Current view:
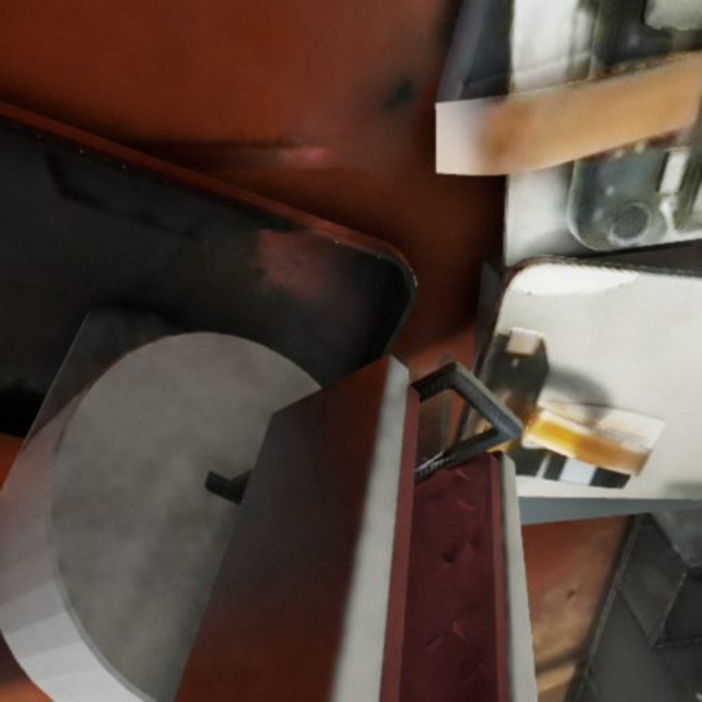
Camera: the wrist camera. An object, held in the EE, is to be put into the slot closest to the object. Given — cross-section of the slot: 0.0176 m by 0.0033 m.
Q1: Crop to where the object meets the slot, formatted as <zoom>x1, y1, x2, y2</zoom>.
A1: <zoom>100, 280, 510, 690</zoom>
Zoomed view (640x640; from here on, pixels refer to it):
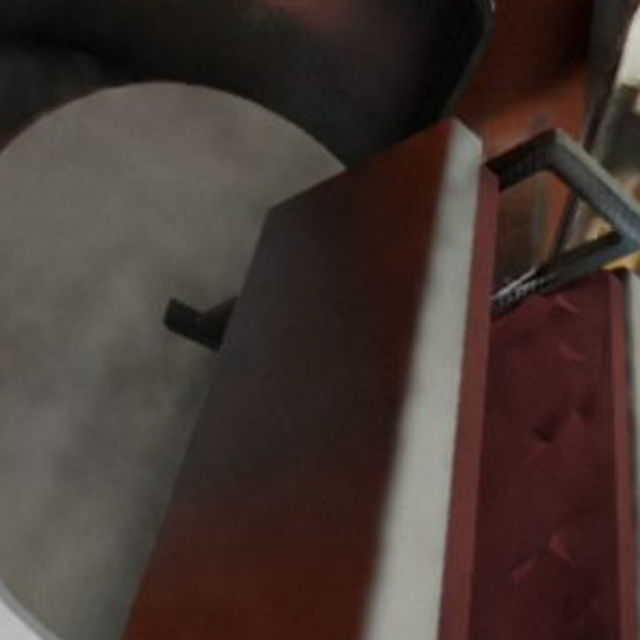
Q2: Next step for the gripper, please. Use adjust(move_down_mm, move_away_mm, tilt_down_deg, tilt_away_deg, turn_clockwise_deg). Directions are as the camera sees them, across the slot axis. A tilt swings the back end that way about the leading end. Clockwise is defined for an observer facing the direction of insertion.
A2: adjust(-1.9, 0.2, 1, -7, -1)
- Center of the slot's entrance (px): (235, 345)
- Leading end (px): (252, 357)
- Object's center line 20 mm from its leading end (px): (389, 290)
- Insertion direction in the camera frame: [-0.67, 0.42, 0.62]
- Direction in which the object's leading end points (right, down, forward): [-0.73, 0.46, 0.51]
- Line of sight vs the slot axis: 37°
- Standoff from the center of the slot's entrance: 2.2 mm
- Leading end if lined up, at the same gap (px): (246, 339)
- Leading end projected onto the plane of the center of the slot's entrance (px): (240, 362)
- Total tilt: 7°
